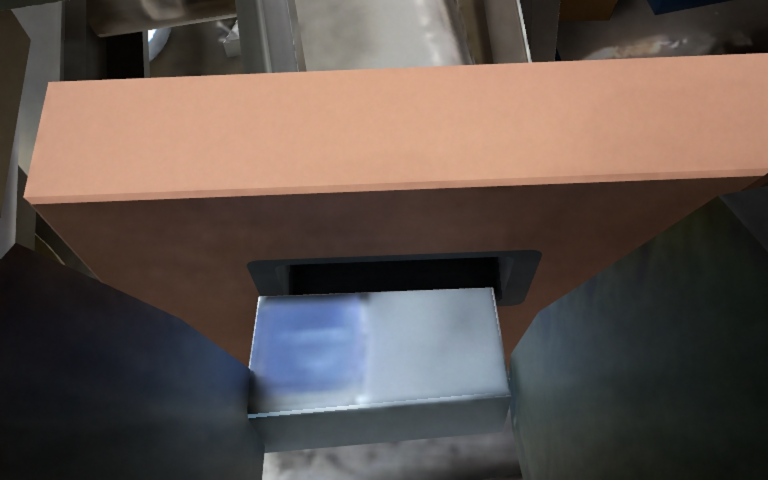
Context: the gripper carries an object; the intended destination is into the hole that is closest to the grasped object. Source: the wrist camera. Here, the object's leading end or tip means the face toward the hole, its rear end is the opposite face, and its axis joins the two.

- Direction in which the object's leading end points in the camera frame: [-0.02, -0.83, 0.55]
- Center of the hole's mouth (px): (394, 284)
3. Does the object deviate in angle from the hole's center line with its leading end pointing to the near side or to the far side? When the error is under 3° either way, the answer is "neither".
Far side
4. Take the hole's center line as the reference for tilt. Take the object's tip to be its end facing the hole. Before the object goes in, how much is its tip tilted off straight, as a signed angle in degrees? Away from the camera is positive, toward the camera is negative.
+6.8°
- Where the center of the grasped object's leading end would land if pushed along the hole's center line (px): (376, 271)
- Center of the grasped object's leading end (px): (377, 315)
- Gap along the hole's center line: 0.0061 m
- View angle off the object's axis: 62.2°
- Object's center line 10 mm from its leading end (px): (379, 389)
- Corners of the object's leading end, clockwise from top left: (256, 292), (494, 283), (486, 335), (274, 343)
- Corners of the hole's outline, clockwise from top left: (273, 265), (515, 256), (501, 301), (289, 310)
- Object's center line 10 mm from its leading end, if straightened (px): (379, 392)
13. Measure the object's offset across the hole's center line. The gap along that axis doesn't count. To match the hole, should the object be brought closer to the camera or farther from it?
Farther
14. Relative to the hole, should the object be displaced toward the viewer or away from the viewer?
Away from the viewer
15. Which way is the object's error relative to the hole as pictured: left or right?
Left
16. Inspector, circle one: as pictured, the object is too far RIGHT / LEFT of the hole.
Left
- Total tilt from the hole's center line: 6.8°
